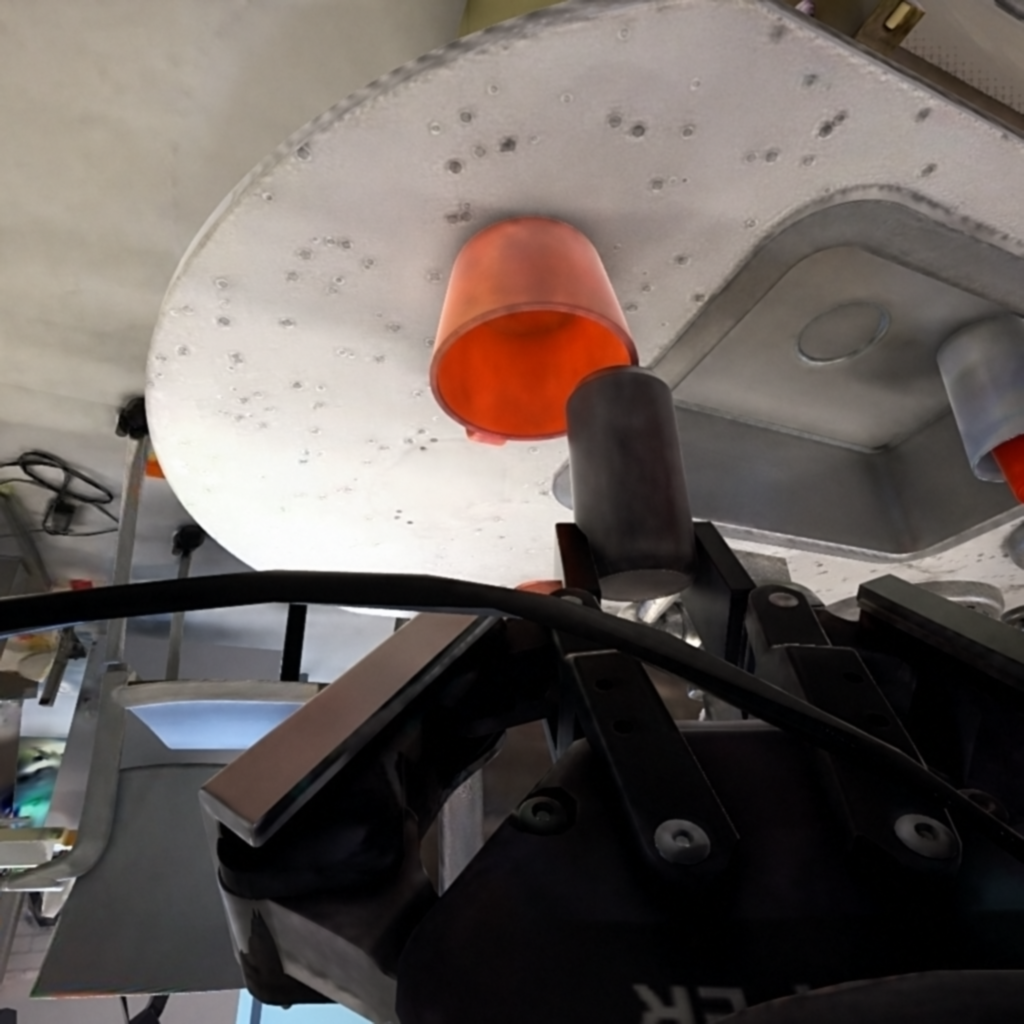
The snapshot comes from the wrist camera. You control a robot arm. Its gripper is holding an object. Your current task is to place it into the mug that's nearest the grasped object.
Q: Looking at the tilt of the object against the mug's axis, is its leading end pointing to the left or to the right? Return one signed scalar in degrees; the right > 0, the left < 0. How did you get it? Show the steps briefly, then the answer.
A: Leading end at (616, 391)
50 mm back along its center line: (637, 567)
If it were straight, that would be at (641, 562)
The difference has a component of 3.6 px to the left
At about 4.33 px/mm, that's 3.6 / 4.33 = 0.8 mm
Its tail end leans asin(0.8 / 50) = 1° that way, so its leading end points to the right
Final answer: 1
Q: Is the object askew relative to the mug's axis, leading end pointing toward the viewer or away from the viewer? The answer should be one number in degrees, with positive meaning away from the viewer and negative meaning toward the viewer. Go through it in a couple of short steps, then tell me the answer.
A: If it were straight, the object would be seen about 52° from end-on
It's seen about 56° from end-on
Its tail end leans 56 - 52 = 4° away from the viewer, so its leading end points toward the viewer
Final answer: -4
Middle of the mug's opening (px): (534, 382)
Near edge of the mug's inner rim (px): (521, 312)
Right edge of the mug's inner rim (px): (631, 369)
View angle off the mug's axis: 51°
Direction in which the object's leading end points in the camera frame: [-0.03, -0.91, 0.42]
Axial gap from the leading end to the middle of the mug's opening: 5.9 mm
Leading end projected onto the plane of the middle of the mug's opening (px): (614, 374)
